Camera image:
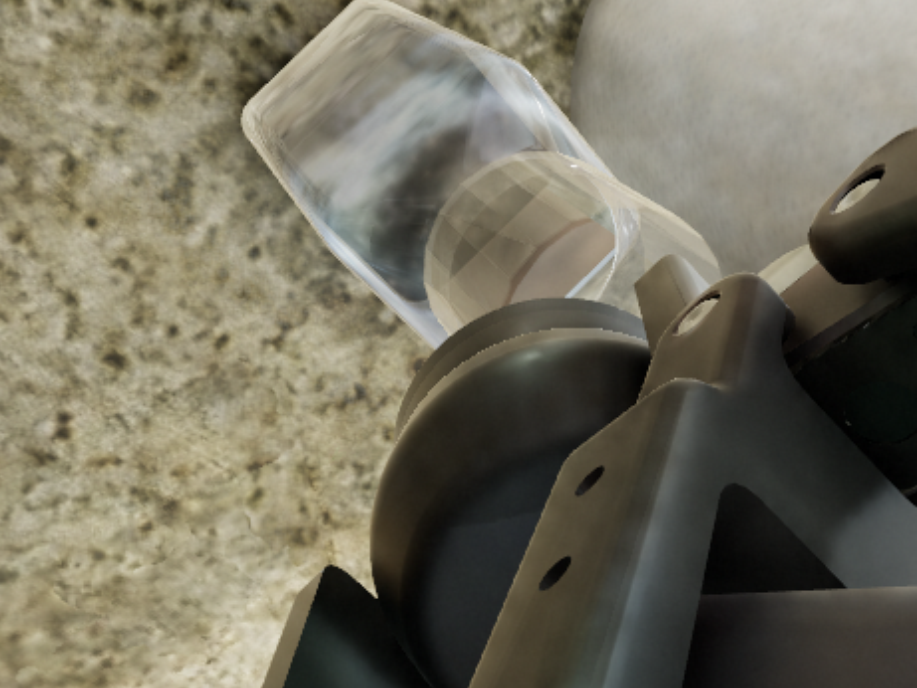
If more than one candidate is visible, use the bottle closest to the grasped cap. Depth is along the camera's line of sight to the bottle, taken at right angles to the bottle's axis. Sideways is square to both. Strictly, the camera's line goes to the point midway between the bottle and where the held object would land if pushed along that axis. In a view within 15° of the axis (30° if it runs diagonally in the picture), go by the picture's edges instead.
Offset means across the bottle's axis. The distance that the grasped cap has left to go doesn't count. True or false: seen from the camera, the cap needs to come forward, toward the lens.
False
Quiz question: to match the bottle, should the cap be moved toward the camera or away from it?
Away from it
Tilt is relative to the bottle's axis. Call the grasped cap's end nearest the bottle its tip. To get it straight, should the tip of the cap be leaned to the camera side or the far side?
Lean it 15° to the camera side.
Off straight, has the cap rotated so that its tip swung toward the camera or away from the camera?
Away from the camera
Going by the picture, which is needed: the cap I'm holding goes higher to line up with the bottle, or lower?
higher
